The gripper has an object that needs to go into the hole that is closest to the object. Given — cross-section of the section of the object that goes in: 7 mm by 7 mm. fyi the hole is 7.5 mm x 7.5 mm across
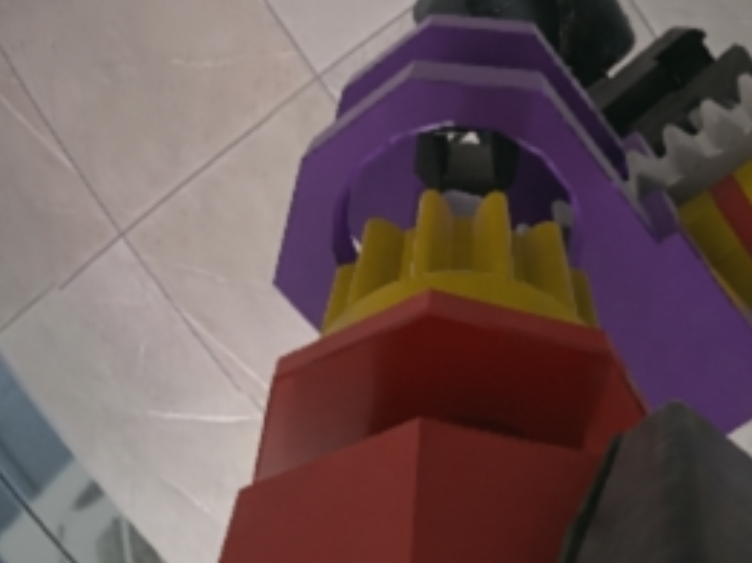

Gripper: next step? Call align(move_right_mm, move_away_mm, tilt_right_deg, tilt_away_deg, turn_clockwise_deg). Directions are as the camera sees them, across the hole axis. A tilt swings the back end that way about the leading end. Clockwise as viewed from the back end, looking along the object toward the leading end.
align(-0.4, -0.4, -2, -2, -23)
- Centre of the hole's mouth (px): (466, 158)
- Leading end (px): (463, 208)
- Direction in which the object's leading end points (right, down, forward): [-0.06, -0.37, 0.93]
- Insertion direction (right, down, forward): [-0.03, -0.34, 0.94]
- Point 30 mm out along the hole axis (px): (456, 250)
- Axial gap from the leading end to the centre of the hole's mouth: 17 mm
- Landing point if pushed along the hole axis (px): (468, 160)
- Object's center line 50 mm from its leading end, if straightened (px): (439, 465)
